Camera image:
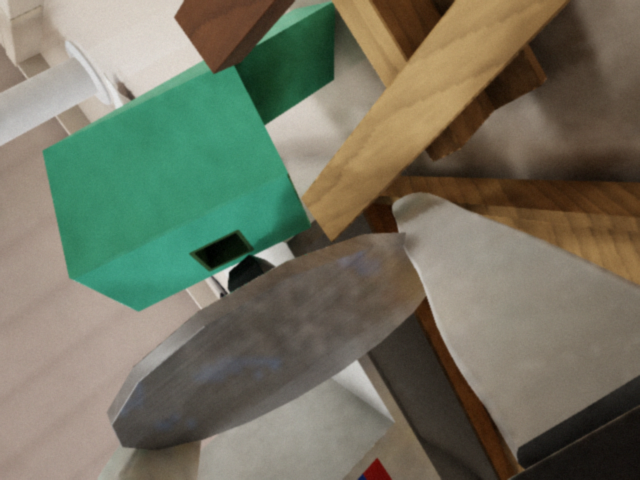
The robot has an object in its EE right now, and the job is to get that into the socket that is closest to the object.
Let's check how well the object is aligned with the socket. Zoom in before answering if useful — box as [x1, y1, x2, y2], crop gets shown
[150, 190, 350, 390]
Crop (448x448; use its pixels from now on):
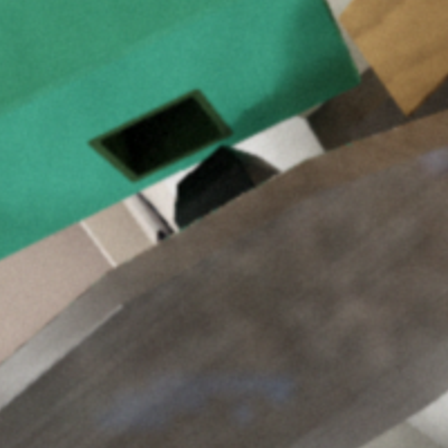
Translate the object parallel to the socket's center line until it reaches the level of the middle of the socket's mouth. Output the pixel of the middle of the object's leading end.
(207, 144)
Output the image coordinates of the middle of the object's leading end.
(217, 168)
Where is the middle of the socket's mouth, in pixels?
(164, 138)
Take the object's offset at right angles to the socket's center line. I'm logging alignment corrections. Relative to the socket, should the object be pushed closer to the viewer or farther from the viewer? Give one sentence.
It should be pushed closer to the viewer.
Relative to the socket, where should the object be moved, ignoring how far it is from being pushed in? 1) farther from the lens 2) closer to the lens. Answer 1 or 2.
2
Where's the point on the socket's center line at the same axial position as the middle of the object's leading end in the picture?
(173, 162)
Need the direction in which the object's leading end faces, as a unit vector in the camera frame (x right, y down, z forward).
[-0.49, -0.75, 0.44]
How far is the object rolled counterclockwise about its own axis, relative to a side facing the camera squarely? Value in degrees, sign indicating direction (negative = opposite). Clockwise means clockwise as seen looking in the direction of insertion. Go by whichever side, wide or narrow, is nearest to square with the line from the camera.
+26
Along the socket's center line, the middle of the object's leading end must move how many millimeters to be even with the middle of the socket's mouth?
3.2 mm
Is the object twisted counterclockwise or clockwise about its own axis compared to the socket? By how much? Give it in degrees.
counterclockwise, 19°
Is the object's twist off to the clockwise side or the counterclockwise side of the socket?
counterclockwise
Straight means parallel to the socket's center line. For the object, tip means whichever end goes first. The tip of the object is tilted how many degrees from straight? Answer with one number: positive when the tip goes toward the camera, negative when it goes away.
-2°
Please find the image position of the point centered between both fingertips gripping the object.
(322, 279)
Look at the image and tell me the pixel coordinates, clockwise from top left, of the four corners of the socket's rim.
(98, 141), (192, 95), (224, 134), (137, 176)
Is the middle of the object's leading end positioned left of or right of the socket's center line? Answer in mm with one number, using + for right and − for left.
+4.0
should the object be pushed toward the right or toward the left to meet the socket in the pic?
toward the left
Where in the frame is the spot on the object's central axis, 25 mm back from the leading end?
(322, 364)
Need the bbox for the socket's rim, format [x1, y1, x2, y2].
[98, 95, 224, 176]
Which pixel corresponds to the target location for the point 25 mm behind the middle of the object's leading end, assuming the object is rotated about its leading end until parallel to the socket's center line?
(302, 377)
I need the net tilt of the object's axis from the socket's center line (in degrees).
6°
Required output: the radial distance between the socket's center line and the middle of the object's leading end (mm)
6.5 mm
